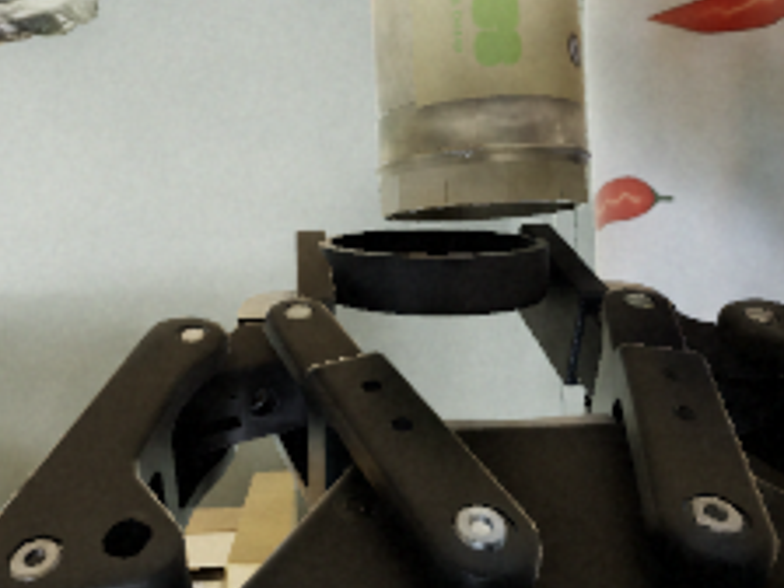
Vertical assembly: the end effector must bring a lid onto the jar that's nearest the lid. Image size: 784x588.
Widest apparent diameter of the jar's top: 206 px
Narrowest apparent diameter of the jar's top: 18 px
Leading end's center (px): (430, 240)
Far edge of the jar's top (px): (478, 220)
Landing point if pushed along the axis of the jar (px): (429, 216)
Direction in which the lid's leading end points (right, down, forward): [-0.02, -0.99, -0.14]
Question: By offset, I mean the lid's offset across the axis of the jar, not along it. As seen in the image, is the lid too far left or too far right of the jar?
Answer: Too far left
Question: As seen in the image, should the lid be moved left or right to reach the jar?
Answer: Right
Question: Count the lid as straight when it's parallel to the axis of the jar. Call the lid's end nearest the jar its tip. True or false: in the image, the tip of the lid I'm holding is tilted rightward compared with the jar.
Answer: True
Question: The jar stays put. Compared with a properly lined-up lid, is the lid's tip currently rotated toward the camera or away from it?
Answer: The tip is rotated 10.1° toward the camera.
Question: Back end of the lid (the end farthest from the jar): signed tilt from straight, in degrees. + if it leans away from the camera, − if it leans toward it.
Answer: 10.1°
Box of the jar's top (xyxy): [382, 200, 587, 222]
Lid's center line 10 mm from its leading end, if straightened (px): (432, 285)
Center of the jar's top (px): (481, 213)
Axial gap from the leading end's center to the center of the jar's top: 5.5 mm
